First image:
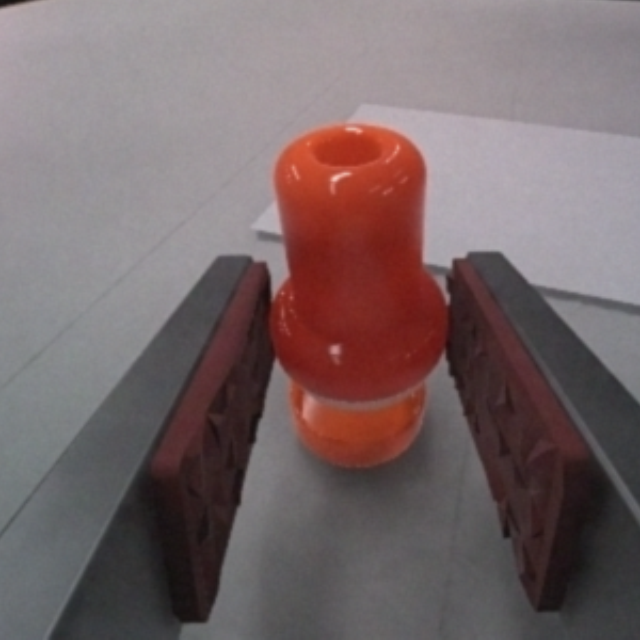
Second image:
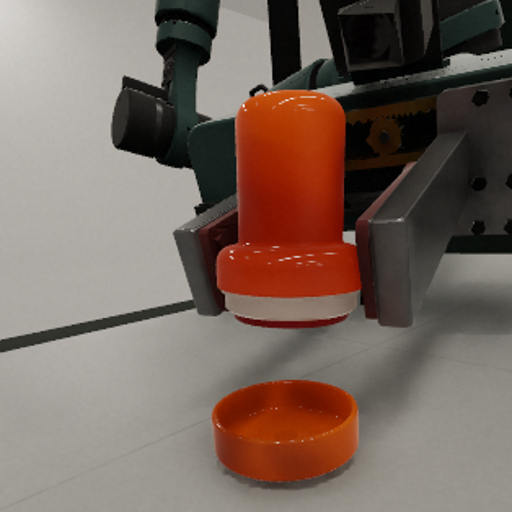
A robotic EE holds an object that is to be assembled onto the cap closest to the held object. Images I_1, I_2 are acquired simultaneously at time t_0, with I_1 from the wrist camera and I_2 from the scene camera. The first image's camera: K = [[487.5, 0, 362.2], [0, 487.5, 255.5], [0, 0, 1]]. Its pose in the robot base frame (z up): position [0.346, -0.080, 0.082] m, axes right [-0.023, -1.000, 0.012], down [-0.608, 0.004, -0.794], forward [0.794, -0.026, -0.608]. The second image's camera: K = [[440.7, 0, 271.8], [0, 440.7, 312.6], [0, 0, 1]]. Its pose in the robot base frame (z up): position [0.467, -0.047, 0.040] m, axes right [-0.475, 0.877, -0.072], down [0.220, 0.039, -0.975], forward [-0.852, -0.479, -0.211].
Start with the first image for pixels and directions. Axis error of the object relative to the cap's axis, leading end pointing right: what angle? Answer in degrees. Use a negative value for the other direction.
+3

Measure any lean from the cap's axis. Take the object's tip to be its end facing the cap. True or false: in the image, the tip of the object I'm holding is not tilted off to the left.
True

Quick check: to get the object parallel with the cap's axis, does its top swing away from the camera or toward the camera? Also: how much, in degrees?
Away, 2 degrees

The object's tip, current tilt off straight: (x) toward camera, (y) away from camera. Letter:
y

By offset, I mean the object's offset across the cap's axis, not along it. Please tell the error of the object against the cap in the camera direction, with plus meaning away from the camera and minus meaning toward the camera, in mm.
-6 mm

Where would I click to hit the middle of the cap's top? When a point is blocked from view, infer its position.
[357, 384]

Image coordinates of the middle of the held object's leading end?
[361, 353]

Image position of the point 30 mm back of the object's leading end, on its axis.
[350, 189]

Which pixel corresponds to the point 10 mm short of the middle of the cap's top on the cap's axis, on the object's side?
[358, 347]

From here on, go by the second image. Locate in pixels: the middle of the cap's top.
[283, 405]

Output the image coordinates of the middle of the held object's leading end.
[290, 314]

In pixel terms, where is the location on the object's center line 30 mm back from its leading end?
[290, 135]

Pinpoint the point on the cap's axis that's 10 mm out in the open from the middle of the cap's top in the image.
[279, 350]

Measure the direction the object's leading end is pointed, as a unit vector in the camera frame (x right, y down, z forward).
[0.01, 0.98, 0.21]

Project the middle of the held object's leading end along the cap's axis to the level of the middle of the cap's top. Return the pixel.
[296, 393]

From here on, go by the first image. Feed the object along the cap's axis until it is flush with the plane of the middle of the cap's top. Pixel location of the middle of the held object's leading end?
[360, 410]
